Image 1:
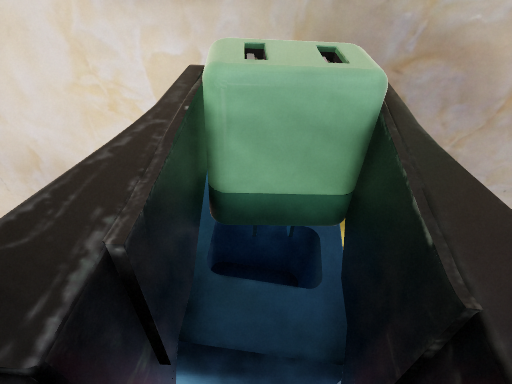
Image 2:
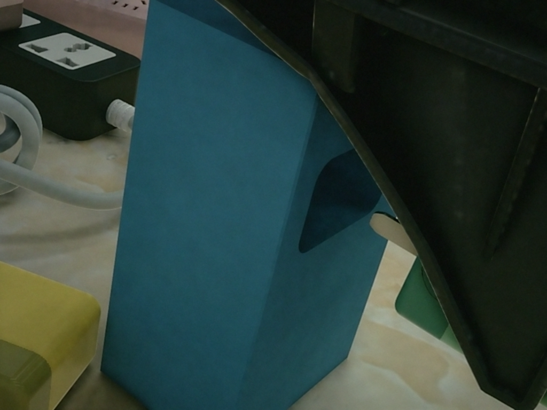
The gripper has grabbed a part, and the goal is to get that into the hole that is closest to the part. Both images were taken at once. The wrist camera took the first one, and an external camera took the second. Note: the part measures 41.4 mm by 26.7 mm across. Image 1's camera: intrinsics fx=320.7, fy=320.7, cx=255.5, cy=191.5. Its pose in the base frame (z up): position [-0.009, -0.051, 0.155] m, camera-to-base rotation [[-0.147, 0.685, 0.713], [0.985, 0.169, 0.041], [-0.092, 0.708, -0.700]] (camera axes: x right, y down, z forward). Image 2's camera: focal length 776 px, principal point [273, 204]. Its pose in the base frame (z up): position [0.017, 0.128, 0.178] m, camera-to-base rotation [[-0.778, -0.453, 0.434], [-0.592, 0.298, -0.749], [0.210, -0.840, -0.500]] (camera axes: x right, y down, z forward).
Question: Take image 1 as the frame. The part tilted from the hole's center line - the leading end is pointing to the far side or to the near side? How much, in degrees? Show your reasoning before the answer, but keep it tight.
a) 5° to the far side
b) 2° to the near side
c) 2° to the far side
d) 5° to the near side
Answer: If it were straight, the part would be seen about 38° from end-on
It's seen about 43° from end-on
Its rear end leans 43 - 38 = 5° to the far side, so its leading end points to the near side
Answer: d
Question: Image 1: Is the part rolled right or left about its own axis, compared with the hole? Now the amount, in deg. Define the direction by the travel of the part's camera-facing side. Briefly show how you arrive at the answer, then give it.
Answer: Across its leading end, its midline runs from [251, 232] to [291, 233]
Matched to the hole, that would run from [251, 231] to [291, 235]
So it's rolled about 6° right
Answer: right, 6°
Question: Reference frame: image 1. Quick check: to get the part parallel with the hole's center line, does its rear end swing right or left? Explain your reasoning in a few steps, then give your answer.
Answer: Leading end at [271, 233]
50 mm back along its center line: [287, 100]
If it were straight, that would be at [308, 112]
The difference has a component of 23.7 px left
At about 3.97 px/mm, that's 23.7 / 3.97 = 6.0 mm
Its rear end leans asin(6.0 / 50) = 7° that way, so its leading end points right
Answer: right
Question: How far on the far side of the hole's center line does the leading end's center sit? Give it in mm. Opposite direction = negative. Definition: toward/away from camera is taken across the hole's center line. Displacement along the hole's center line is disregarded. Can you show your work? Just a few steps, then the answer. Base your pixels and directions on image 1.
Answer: Image 1: leading end at [271, 233], hole at [266, 248]
Image 2: leading end at [383, 206], hole at [352, 188]
Let g be the gap along the axis, d the offset away from image 1's camera, and s the offset to the right in image 1
s ≈ 0.1 mm
In image 1 it looks 5.7 mm out along the axis: 0.58 g + 0.82 d = 5.7
In image 2 it looks 9.1 mm out along the axis: 0.93 g + 0.12 d - 0.34 s = 9.1
Solving: g = 9.8 mm, d = 0.0 mm
Answer: 0.0
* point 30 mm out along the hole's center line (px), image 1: [283, 195]
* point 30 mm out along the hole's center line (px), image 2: [452, 242]
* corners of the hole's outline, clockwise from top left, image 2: [320, 164], [405, 123], [377, 208], [294, 259]
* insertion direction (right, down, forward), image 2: [-0.78, -0.45, 0.43]
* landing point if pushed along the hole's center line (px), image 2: [351, 189]
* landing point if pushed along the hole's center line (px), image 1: [266, 248]
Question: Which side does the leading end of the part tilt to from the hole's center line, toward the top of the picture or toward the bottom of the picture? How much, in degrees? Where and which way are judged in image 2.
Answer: up, 2°
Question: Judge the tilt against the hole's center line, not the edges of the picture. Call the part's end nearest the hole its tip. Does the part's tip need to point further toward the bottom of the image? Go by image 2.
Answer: Yes
